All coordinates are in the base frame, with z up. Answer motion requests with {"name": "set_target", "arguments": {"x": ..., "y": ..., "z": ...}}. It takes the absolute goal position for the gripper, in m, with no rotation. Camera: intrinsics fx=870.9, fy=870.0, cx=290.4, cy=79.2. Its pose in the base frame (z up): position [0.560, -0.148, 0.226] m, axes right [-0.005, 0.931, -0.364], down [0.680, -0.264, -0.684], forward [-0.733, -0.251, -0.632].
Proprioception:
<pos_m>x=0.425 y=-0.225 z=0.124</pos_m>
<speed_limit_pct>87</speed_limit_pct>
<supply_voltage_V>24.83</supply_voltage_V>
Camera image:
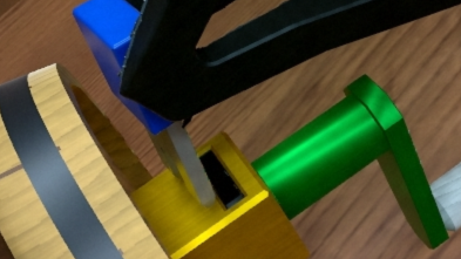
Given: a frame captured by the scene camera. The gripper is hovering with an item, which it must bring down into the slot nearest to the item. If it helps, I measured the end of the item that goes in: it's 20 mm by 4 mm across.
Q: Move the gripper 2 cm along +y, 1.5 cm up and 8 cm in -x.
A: {"name": "set_target", "arguments": {"x": 0.345, "y": -0.205, "z": 0.139}}
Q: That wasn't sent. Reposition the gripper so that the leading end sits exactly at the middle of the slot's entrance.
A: {"name": "set_target", "arguments": {"x": 0.422, "y": -0.220, "z": 0.122}}
